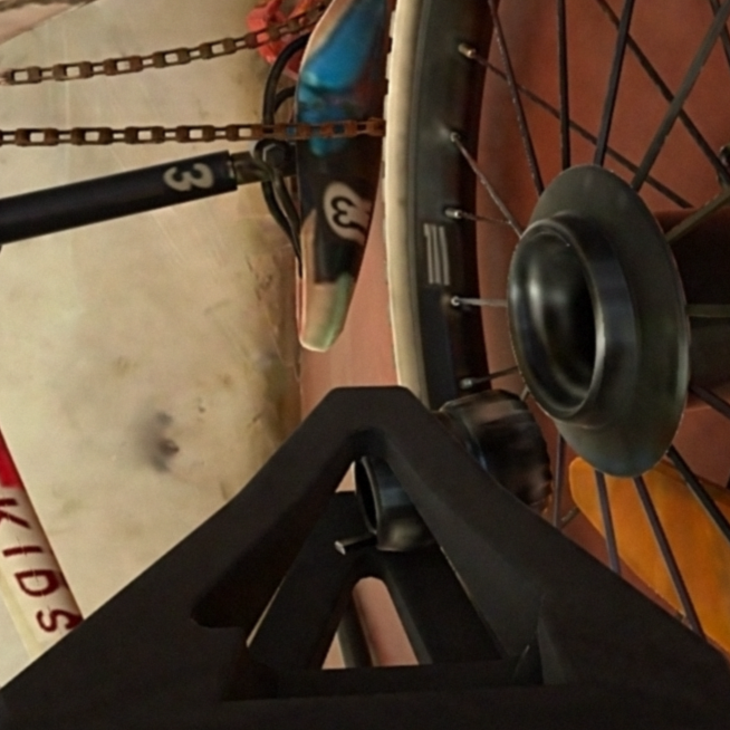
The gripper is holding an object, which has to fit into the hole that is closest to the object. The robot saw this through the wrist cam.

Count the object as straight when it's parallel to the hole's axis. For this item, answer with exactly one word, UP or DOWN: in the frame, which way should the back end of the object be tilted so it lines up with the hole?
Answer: UP

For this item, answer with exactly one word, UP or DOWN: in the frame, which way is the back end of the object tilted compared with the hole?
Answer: DOWN

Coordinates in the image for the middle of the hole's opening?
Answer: x=546, y=320

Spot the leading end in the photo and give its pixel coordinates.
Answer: x=524, y=450

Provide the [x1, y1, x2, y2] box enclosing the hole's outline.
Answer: [509, 231, 593, 412]

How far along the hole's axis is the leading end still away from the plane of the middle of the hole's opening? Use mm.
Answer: 6.5 mm

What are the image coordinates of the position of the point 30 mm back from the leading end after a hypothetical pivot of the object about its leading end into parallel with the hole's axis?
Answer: x=367, y=475

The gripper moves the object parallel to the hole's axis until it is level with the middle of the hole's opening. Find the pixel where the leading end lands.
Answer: x=555, y=445

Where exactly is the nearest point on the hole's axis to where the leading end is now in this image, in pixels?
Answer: x=515, y=323
